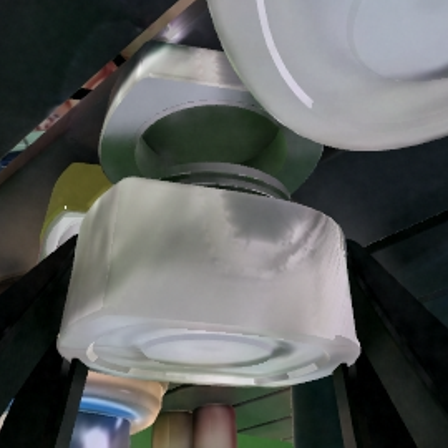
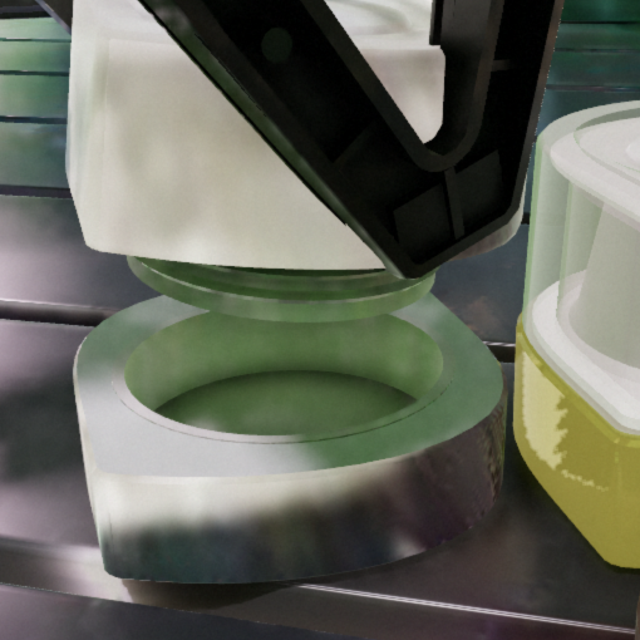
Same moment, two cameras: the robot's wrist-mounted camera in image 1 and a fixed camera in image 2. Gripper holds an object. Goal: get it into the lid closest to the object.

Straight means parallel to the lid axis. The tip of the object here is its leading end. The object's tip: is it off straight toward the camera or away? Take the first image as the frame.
Toward, by 5°.
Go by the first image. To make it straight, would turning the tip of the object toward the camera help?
No
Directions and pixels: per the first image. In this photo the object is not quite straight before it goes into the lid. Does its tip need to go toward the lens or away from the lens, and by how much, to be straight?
Away from the lens, 5°
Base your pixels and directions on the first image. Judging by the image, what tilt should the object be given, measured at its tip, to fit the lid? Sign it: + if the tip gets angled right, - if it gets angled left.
-4°
